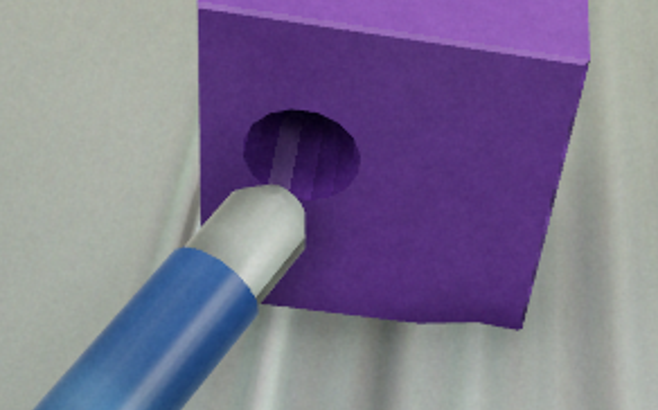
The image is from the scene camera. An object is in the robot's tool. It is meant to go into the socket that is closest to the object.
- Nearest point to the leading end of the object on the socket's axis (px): (286, 235)
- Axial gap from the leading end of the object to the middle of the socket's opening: 12.5 mm
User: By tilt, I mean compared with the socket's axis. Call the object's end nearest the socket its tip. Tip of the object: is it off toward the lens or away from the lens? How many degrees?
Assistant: Toward the lens, 12.1°
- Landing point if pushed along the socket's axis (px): (299, 124)
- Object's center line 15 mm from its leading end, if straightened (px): (261, 312)
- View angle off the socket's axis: 41.0°
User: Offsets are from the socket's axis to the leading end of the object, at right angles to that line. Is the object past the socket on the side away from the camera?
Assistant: No
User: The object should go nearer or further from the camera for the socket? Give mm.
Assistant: Further, 4.2 mm.
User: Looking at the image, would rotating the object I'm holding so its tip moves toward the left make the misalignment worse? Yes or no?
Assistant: No
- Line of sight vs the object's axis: 58.7°
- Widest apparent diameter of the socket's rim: 118 px
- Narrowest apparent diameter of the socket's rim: 87 px
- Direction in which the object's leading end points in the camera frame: [0.46, -0.71, 0.54]
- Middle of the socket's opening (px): (301, 156)
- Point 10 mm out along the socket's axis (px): (289, 218)
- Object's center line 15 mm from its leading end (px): (195, 307)
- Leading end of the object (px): (283, 203)
